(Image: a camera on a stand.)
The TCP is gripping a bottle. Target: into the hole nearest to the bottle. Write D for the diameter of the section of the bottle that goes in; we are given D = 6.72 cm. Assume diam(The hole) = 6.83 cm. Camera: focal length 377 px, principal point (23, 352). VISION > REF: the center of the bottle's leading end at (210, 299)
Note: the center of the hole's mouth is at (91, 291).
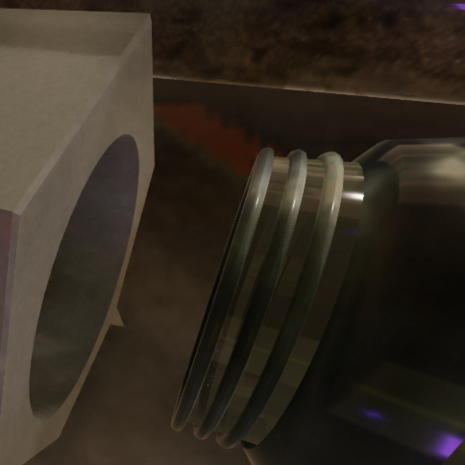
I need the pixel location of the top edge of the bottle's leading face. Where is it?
(256, 156)
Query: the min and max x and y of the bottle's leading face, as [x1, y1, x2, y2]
[168, 146, 260, 428]
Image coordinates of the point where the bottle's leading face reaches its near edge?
(215, 295)
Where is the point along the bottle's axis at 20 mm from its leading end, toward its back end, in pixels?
(311, 321)
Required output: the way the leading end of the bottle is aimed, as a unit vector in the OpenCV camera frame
[-0.88, -0.28, 0.38]
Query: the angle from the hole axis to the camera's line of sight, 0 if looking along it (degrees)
78
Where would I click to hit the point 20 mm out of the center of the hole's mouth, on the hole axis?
(173, 315)
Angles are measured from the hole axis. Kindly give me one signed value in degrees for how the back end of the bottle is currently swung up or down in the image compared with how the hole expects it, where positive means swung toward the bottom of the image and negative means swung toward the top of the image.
-3°
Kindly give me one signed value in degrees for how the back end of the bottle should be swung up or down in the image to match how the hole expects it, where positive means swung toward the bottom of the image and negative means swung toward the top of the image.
+3°
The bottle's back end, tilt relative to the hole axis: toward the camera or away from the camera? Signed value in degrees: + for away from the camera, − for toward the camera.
-3
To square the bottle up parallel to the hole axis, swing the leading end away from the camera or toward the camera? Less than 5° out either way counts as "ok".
ok
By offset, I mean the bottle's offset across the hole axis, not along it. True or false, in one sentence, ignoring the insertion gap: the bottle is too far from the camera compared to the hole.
True, it is too far from the camera.
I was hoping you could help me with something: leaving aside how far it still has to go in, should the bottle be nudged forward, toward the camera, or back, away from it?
forward
